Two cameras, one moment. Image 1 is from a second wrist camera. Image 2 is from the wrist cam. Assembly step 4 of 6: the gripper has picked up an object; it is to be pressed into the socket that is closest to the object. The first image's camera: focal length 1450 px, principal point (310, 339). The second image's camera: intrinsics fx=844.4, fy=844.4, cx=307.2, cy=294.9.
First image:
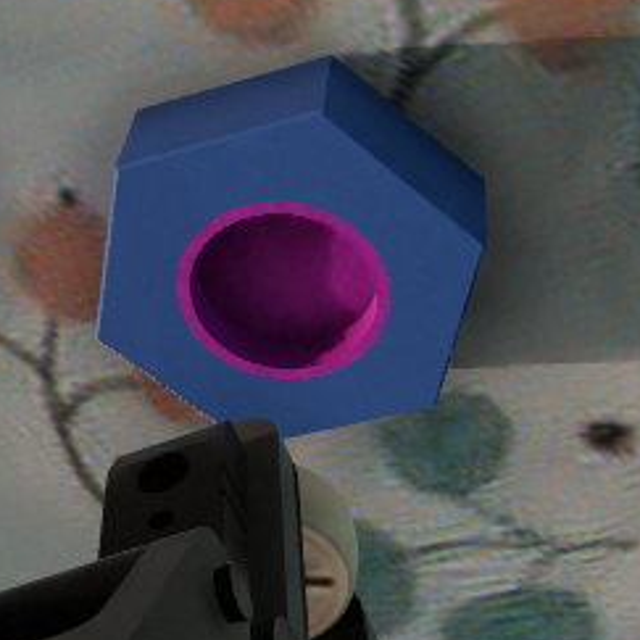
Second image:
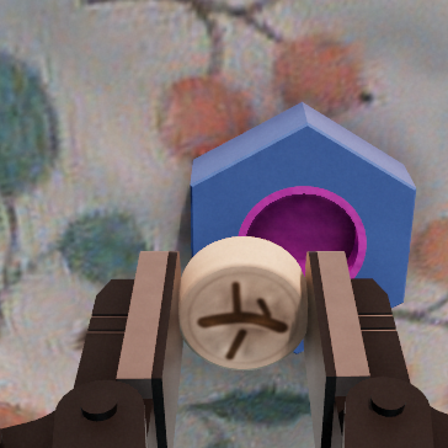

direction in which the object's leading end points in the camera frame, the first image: [0.01, -0.58, 0.82]

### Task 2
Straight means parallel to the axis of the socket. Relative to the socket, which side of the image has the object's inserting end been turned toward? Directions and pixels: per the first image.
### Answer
Left

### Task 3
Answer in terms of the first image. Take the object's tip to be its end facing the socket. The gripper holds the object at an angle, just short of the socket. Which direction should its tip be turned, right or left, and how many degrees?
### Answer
Right, 4.3 degrees
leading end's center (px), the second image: (243, 290)

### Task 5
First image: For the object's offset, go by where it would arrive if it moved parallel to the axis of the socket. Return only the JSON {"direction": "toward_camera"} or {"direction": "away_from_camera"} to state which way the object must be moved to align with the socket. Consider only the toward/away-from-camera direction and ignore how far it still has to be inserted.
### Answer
{"direction": "toward_camera"}
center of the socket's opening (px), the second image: (302, 247)
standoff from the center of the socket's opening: 31 mm
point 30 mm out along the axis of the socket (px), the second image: (312, 310)
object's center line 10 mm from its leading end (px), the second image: (243, 319)
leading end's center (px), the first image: (258, 528)
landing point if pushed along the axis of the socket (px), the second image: (242, 226)
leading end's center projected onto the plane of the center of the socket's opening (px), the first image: (282, 377)
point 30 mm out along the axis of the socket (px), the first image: (258, 432)
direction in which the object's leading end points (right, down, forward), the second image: [-0.07, -0.54, 0.84]
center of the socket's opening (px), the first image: (283, 294)

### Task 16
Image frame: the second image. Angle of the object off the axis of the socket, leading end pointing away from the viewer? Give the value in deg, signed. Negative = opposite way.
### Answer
-4.5

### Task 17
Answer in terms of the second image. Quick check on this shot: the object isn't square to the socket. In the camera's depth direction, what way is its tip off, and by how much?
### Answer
Toward the camera, 4.5°

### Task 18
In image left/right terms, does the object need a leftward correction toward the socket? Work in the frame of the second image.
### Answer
No
